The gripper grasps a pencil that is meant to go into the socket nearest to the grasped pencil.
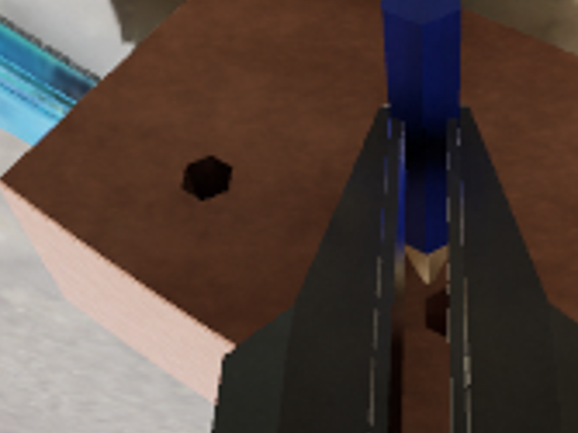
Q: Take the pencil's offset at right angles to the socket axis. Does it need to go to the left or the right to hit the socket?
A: right
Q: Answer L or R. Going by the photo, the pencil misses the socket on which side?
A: L
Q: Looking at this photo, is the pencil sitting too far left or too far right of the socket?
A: It's sitting too far left.
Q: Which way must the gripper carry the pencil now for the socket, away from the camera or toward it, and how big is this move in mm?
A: Away from the camera, 2 mm.
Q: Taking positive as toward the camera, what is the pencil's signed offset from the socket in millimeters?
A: +2 mm
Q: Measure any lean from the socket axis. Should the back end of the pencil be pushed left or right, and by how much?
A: Right, 2°
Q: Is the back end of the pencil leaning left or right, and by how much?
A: Left, 2°
